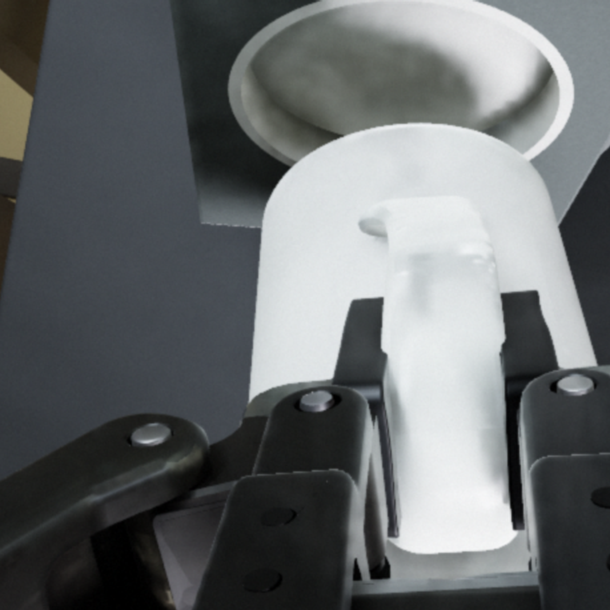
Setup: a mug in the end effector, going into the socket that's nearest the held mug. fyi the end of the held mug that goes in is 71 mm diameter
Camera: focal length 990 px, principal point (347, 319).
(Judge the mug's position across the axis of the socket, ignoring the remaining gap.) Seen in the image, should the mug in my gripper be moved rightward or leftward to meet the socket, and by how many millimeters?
Leftward, 2.4 mm
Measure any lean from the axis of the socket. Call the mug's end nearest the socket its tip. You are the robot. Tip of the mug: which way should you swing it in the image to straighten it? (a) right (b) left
a
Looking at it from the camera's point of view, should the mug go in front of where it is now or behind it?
front
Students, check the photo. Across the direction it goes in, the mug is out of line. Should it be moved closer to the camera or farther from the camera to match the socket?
Closer
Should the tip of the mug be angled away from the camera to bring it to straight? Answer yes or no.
no
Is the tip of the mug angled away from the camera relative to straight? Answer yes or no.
yes
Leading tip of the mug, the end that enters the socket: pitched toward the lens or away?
Away
